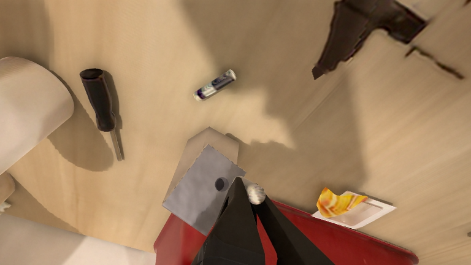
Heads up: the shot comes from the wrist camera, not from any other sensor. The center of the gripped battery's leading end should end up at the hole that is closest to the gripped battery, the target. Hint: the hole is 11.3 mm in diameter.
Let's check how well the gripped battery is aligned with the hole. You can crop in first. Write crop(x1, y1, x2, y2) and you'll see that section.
crop(190, 130, 290, 230)
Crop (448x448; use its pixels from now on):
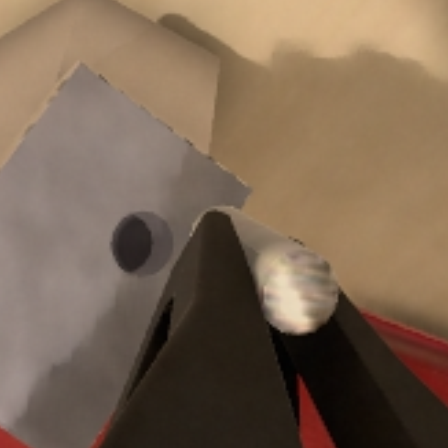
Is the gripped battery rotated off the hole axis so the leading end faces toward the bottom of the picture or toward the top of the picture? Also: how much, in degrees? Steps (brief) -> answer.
Leading end at [219, 235]
30 mm back along its center line: [268, 270]
If it were straight, that would be at [283, 235]
The difference has a component of 35.0 px toward the bottom of the picture
At about 7.5 px/mm, that's 35.0 / 7.5 = 4.7 mm
Its tail end leans asin(4.7 / 30) = 9° that way, so its leading end points toward the top of the picture
Final answer: up, 9°
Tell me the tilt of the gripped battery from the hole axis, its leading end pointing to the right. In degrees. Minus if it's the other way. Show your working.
Leading end at [219, 235]
30 mm back along its center line: [268, 270]
If it were straight, that would be at [283, 235]
The difference has a component of 14.5 px to the left
At about 6.82 px/mm, that's 14.5 / 6.82 = 2.1 mm
Its tail end leans asin(2.1 / 30) = 4° that way, so its leading end points to the right
Final answer: 4
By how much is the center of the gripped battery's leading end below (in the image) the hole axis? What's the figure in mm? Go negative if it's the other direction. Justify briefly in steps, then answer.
Leading end at [219, 235], hole at [142, 243]
Gap along the axis ≈ 14.5 mm
Pushed straight in, it lands at [195, 235]
Its miss has a component of 8.4 px toward the top of the picture
Scale that way ≈ 5.7 px/mm
Offset = 8.4 / 5.7 = 1.5 mm
Final answer: -1.5
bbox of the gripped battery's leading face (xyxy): [189, 204, 248, 265]
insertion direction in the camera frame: [-0.28, 0.22, 0.93]
